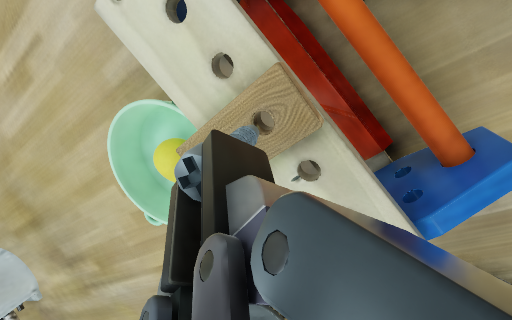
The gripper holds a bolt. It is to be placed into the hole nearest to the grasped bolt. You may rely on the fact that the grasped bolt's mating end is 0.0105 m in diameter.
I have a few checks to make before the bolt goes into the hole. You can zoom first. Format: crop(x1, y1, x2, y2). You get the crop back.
crop(210, 80, 310, 180)
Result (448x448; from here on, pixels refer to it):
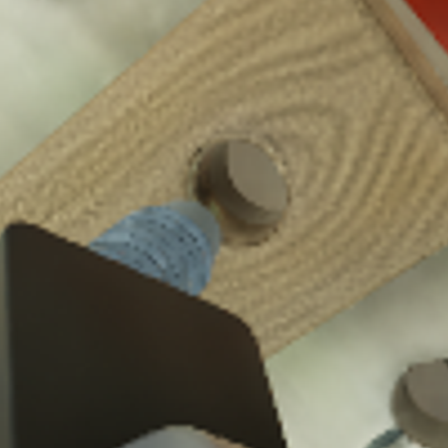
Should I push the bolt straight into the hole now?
Yes. It's lined up and straight, so push it straight in.
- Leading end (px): [187, 234]
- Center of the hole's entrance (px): [234, 194]
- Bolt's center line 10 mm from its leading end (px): [155, 262]
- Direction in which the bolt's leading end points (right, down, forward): [0.32, -0.38, 0.87]
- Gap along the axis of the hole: 17.4 mm
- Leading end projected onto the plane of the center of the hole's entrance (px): [235, 194]
